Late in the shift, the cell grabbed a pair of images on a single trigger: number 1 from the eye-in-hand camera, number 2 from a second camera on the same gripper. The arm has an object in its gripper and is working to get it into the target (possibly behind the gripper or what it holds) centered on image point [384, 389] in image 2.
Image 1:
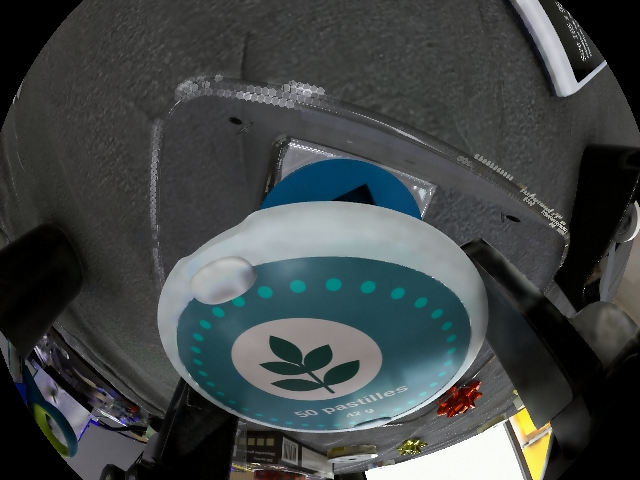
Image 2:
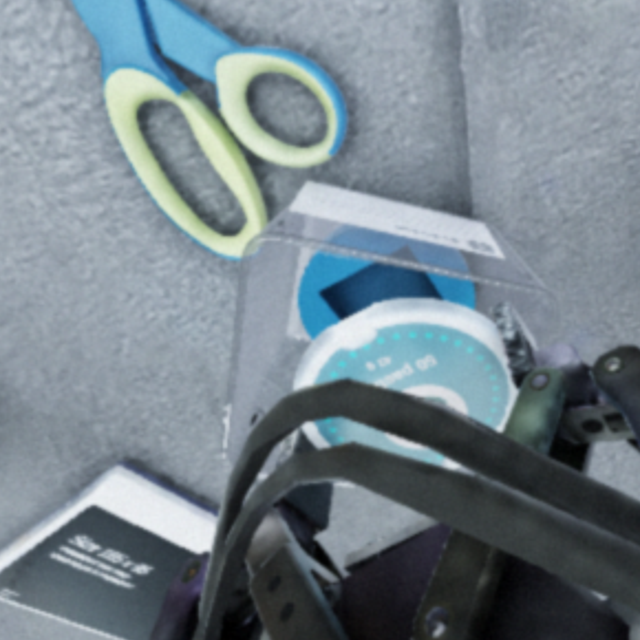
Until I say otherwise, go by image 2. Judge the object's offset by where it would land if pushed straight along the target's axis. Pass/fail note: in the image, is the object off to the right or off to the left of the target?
Off to the right

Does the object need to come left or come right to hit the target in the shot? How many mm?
Left, 9 mm

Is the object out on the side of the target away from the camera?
Yes

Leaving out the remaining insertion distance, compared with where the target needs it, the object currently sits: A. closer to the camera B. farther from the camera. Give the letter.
B

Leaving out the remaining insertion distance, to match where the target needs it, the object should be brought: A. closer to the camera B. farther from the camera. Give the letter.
A
